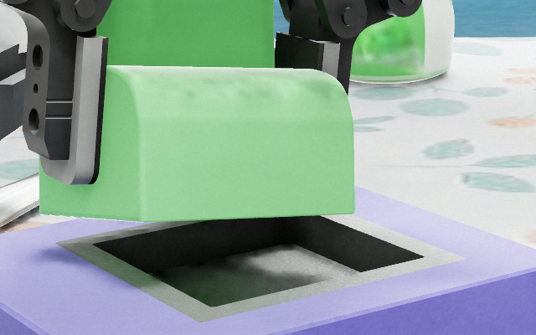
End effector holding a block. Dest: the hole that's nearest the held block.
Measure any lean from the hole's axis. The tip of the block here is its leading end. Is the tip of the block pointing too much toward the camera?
Yes
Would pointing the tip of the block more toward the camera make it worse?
Yes
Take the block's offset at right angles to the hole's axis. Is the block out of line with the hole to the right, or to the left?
left
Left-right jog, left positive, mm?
-16 mm
